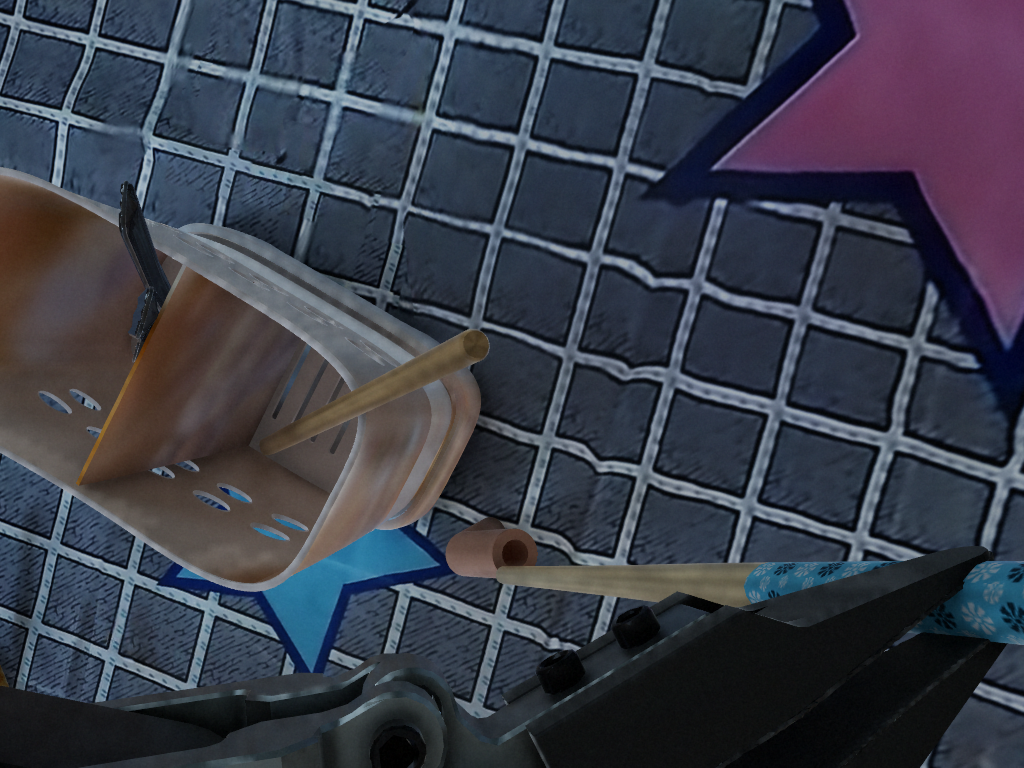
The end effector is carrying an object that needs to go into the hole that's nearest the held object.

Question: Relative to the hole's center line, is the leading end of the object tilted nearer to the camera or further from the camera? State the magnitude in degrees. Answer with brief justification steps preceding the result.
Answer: If it were straight, the object would be seen about 23° from end-on
It's seen about 16° from end-on
Its rear end leans 23 - 16 = 7° nearer to the camera, so its leading end points further from the camera
=> 7 deg further
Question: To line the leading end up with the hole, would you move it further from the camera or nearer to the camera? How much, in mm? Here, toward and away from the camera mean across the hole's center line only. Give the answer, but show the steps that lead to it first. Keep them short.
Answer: Leading end at (503, 574), hole at (515, 553)
Gap along the axis ≈ 2.8 mm
Pushed straight in, it lands at (499, 574)
Its miss has a component of 14.6 px nearer to the camera
Scale that way ≈ 2.73 px/mm
Offset = 14.6 / 2.73 = 5.3 mm
=> 5.3 mm further
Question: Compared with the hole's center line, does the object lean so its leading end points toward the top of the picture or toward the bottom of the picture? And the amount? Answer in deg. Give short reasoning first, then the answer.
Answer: Leading end at (503, 574)
50 mm back along its center line: (553, 577)
If it were straight, that would be at (571, 578)
The difference has a component of 0.9 px toward the top of the picture
At about 3.64 px/mm, that's 0.9 / 3.64 = 0.2 mm
Its rear end leans asin(0.2 / 50) = 0° that way
=> 0 deg
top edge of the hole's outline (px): (515, 539)
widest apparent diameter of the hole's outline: 29 px
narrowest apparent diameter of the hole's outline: 26 px
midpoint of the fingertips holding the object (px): (1004, 571)
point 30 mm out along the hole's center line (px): (554, 553)
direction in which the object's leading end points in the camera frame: [-0.29, 0.18, 0.94]
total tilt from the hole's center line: 7 deg
